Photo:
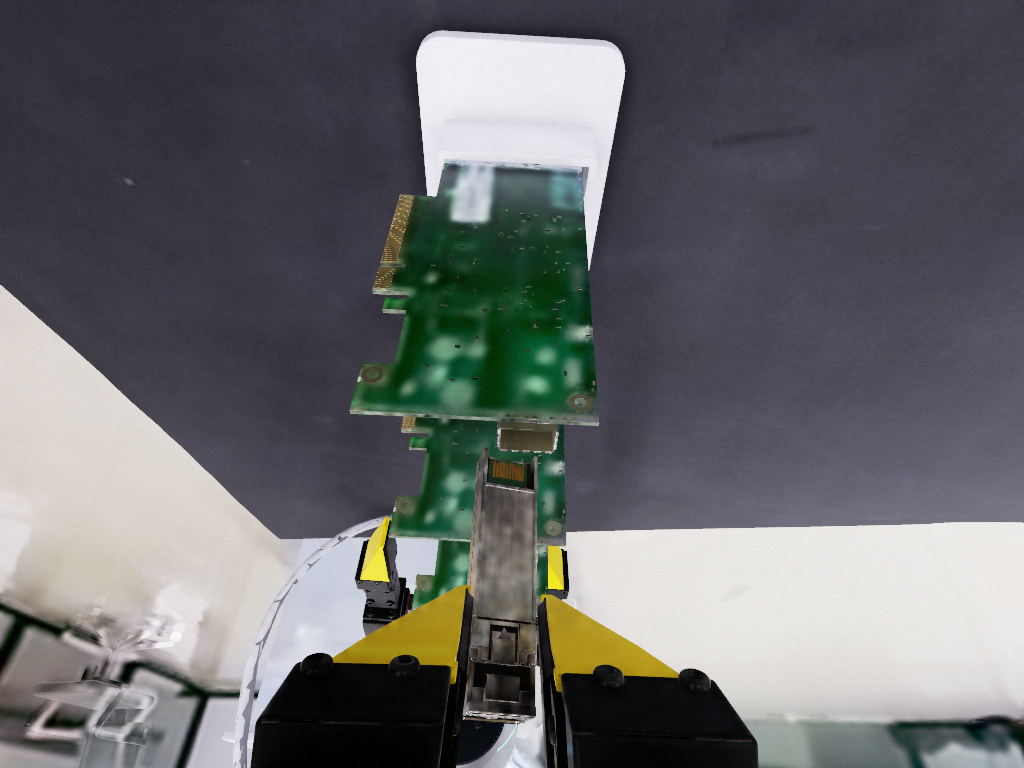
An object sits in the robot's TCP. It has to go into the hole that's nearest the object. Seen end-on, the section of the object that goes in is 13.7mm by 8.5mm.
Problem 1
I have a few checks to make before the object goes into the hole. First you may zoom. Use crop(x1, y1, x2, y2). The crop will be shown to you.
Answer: crop(360, 380, 710, 730)
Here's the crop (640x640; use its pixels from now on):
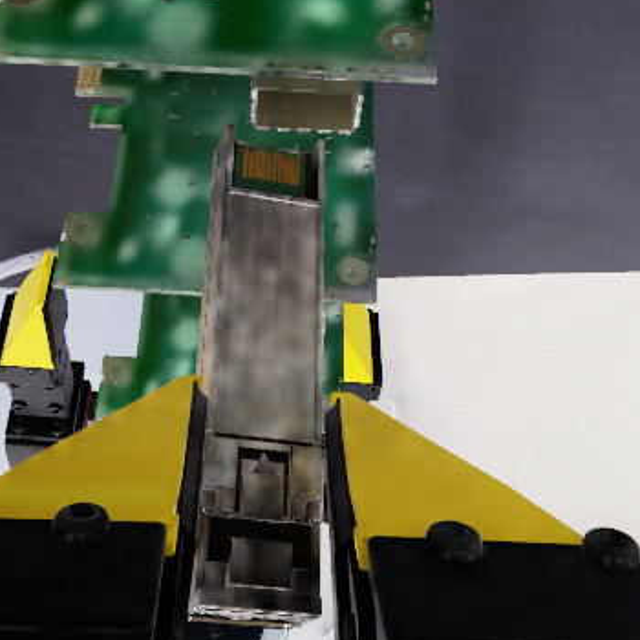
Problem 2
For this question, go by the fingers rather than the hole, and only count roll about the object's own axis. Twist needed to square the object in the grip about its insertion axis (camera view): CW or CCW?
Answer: CCW
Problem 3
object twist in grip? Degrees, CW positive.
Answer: +14°
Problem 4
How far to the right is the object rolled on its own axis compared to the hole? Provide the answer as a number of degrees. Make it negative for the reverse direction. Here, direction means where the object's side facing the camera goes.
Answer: 15
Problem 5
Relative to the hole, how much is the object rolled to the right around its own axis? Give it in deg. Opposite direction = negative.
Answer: 15
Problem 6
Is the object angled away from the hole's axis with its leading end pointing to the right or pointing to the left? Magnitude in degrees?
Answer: 0°
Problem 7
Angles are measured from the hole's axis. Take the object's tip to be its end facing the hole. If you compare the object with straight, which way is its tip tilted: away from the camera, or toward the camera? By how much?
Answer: Toward the camera, 3 degrees
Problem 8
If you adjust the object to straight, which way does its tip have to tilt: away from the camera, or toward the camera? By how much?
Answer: Away from the camera, 3 degrees
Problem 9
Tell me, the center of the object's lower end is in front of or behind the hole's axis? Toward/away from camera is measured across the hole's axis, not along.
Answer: In front
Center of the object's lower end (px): [269, 140]
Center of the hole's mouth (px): [305, 110]
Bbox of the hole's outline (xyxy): [255, 88, 358, 131]
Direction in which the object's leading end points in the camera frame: [0.04, -0.81, 0.58]
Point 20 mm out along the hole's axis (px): [302, 239]
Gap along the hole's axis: 6.3 mm
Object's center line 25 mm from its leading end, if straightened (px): [260, 317]
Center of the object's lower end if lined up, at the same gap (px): [304, 148]
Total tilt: 3°
